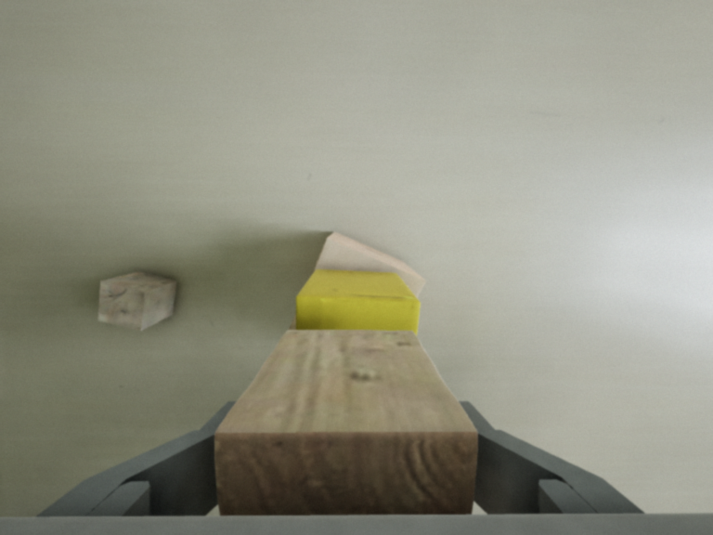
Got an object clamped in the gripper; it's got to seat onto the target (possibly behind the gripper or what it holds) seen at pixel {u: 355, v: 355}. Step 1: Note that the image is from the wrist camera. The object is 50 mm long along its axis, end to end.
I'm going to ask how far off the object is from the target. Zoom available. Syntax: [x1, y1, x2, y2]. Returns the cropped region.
[180, 195, 520, 535]
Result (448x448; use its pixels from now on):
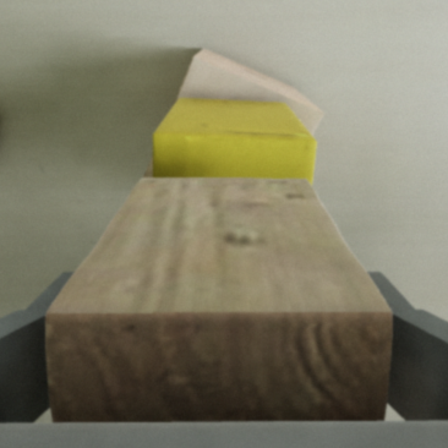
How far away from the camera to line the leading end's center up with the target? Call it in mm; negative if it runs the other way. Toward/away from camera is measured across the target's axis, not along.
-0.9
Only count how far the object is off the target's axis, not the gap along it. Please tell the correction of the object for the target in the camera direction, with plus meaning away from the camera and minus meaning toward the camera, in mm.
-0.9 mm
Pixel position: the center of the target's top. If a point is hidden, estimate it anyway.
(231, 212)
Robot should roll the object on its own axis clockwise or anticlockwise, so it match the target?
clockwise
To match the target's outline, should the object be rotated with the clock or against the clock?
with
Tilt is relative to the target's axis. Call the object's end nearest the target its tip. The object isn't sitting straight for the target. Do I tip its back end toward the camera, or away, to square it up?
Away
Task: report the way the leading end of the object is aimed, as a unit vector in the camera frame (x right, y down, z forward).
[-0.02, -0.12, 0.99]
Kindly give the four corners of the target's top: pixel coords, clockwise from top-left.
(151, 132), (318, 140), (302, 282), (151, 277)
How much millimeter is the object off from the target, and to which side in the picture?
2.7 mm to the left
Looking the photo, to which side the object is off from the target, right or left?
Left
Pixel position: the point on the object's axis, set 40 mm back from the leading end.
(220, 391)
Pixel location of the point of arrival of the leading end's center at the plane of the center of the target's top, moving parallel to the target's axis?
(224, 214)
